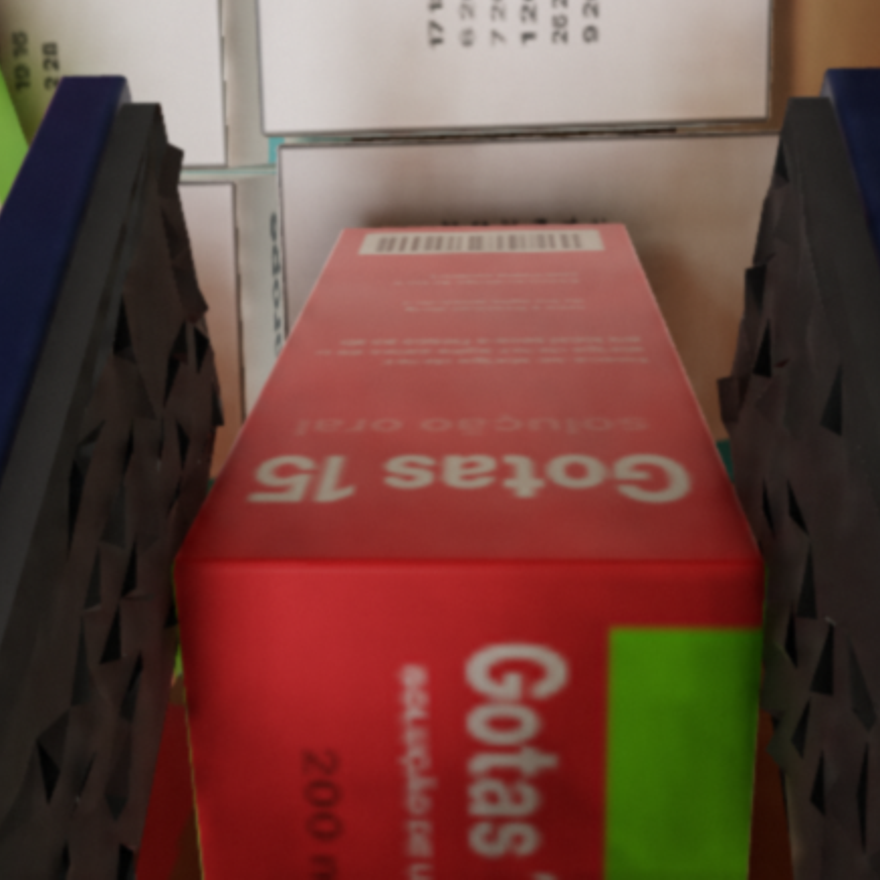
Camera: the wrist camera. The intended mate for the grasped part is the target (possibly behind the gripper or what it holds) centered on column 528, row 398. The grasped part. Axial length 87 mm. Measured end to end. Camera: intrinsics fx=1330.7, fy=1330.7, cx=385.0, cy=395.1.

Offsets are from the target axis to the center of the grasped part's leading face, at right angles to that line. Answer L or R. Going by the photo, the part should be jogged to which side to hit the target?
R
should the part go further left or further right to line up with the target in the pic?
further right
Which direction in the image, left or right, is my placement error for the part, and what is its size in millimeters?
Left, 5.5 mm
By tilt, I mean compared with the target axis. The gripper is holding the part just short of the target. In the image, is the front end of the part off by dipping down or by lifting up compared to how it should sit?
up
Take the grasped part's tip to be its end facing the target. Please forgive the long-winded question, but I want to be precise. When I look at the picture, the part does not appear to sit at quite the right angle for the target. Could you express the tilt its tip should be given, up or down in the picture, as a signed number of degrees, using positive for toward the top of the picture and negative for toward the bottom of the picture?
-9°
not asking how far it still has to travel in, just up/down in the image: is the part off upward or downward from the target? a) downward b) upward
b
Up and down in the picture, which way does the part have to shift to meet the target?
Down
